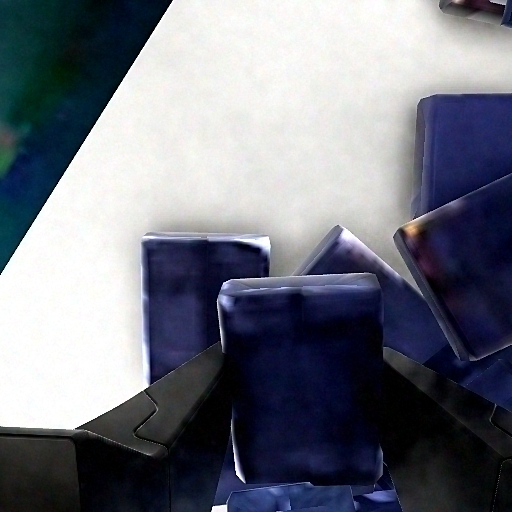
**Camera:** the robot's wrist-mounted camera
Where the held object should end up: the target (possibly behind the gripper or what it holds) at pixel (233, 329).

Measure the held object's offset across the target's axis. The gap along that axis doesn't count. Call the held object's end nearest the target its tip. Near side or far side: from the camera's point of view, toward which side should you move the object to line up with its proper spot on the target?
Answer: Near side

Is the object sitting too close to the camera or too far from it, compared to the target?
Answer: Too far

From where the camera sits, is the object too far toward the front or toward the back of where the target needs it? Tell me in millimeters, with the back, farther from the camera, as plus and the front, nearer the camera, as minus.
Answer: +6.8 mm

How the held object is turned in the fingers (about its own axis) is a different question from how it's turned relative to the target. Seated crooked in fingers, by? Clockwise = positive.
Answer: -6°

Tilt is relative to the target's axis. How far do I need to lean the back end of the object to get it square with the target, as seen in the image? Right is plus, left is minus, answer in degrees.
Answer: 7°

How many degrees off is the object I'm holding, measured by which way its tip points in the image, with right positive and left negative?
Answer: 7°

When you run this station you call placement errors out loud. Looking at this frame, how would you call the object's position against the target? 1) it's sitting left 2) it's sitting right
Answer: 2

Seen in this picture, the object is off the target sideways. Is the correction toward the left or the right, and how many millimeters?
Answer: Toward the left, 16.2 mm

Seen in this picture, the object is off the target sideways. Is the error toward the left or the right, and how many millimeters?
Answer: Toward the right, 16.2 mm

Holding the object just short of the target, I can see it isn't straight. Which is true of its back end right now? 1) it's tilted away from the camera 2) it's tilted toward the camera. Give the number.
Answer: 1

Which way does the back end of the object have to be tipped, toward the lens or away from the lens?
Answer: Toward the lens

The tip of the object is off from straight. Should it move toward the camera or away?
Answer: away

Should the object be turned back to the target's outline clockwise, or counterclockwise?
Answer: clockwise

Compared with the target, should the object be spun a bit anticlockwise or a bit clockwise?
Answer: clockwise
